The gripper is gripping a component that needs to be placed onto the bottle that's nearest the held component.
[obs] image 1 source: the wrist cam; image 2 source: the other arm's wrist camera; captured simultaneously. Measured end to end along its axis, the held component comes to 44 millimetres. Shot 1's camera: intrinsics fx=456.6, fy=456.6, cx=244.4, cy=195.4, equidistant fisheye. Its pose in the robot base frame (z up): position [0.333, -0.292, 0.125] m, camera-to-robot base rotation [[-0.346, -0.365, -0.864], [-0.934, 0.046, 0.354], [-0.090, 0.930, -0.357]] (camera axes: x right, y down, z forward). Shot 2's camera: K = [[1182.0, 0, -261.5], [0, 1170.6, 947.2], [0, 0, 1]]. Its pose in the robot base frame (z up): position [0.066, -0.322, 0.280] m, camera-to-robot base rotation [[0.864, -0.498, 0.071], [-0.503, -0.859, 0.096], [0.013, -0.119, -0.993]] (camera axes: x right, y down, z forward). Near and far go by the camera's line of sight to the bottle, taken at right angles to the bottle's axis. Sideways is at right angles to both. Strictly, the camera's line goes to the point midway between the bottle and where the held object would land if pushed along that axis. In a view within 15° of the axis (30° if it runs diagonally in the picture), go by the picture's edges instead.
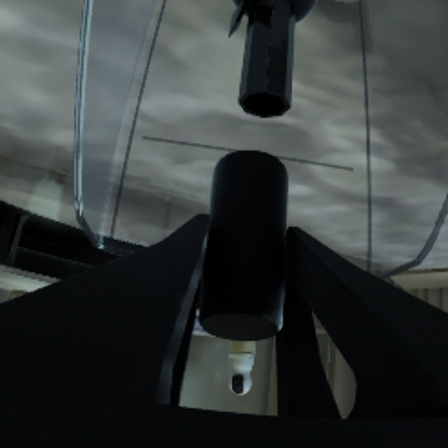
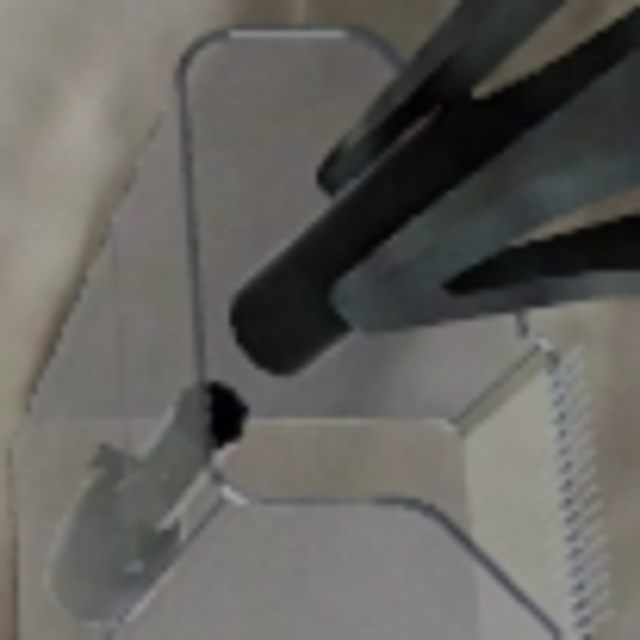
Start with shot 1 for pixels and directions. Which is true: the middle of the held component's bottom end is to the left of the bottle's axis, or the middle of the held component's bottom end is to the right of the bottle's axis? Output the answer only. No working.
left
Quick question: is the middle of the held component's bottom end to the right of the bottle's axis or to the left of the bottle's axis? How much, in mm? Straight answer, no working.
2.2 mm left
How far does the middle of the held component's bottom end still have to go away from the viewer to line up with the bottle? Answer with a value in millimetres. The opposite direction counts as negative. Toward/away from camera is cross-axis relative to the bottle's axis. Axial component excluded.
+2.5
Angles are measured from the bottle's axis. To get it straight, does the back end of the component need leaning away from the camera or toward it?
Away from the camera
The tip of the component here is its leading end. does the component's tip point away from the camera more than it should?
yes
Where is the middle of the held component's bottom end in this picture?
[250, 175]
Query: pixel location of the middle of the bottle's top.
[264, 104]
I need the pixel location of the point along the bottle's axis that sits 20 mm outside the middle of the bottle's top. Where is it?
[259, 164]
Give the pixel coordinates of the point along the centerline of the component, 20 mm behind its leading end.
[246, 237]
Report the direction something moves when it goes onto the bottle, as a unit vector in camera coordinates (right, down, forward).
[0.09, -0.93, 0.36]
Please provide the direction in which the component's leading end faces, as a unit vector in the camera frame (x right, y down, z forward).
[0.06, -0.79, 0.61]
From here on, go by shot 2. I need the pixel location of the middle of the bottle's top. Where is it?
[210, 414]
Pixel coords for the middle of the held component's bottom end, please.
[274, 327]
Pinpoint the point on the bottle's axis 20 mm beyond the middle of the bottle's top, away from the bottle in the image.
[253, 355]
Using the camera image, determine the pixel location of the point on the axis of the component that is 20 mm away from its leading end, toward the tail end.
[359, 254]
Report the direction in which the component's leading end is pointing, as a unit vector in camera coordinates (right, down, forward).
[-0.30, 0.14, 0.94]
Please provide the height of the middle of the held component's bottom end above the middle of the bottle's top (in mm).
24.6
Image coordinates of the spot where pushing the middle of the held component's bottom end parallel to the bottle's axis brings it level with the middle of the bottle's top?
[219, 403]
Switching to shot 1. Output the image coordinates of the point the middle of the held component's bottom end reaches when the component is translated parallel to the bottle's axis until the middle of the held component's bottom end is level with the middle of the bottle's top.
[257, 99]
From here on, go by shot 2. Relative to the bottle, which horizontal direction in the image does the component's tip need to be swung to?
Right
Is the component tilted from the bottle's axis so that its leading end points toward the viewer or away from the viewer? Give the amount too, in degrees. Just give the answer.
11° toward
